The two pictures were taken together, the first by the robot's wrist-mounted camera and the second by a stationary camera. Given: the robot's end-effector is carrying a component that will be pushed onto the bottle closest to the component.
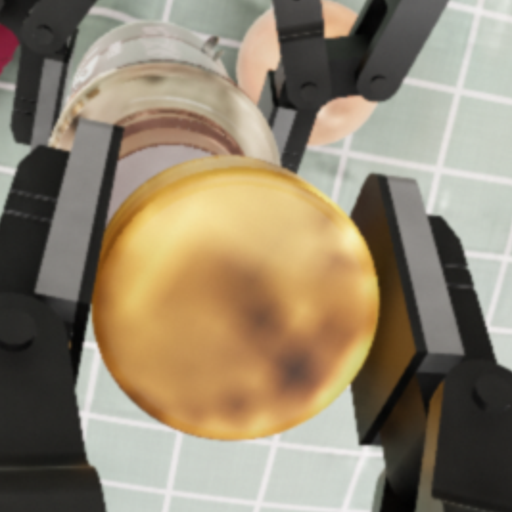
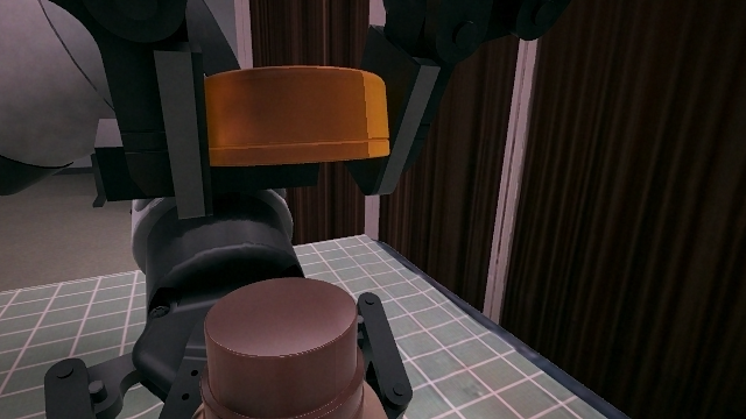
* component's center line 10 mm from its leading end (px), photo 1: [233, 300]
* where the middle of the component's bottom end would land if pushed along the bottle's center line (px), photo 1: [207, 219]
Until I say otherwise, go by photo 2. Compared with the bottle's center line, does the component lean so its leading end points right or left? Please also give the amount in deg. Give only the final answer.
3° right
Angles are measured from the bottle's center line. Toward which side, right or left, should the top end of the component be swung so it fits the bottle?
right
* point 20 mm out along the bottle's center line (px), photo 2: [280, 228]
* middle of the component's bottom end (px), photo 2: [301, 159]
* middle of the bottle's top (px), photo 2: [284, 309]
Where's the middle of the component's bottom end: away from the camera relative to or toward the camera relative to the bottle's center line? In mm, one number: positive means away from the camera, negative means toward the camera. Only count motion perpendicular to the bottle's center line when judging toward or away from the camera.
5.3
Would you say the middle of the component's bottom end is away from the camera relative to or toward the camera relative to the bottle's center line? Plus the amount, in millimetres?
5.3 mm away
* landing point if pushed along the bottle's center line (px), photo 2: [304, 296]
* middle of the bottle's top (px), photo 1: [171, 231]
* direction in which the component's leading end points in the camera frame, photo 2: [0.05, 0.98, 0.18]
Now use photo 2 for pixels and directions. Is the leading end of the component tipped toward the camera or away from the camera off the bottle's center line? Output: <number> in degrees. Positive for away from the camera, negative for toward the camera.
-7
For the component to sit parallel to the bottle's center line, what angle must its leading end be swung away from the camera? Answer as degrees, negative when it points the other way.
7
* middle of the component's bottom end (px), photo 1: [225, 284]
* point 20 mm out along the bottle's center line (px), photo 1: [176, 267]
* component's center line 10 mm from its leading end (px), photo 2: [297, 113]
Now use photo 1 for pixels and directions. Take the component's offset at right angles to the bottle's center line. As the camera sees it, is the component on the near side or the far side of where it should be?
the near side
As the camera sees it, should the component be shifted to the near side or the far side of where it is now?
the far side
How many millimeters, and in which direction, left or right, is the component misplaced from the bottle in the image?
7.1 mm, right
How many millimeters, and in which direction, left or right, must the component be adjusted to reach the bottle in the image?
7.1 mm, left
